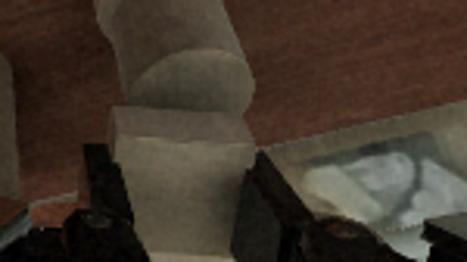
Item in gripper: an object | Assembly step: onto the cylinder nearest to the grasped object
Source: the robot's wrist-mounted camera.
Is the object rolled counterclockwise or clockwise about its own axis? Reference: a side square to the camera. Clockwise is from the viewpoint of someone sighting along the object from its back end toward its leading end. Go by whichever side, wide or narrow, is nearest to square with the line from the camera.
clockwise
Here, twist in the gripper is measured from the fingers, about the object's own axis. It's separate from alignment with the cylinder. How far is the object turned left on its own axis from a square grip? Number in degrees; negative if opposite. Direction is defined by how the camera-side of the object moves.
-2
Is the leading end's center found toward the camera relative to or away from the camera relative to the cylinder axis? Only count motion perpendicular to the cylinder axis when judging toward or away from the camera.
away
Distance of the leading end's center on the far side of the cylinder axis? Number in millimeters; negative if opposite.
10.9
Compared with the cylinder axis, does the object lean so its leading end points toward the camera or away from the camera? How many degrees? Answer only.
away, 15°
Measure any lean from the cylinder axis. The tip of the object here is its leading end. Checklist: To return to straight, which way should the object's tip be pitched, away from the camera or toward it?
The tip should be pitched 15° toward the camera.
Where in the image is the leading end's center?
[166, 164]
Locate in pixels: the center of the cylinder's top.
[191, 100]
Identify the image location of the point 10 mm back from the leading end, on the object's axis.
[173, 188]
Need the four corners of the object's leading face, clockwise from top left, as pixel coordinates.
[109, 104], [243, 113], [219, 220], [95, 212]
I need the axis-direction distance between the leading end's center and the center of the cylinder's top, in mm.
7.3 mm
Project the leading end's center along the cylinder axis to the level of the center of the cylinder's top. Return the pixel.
[161, 142]
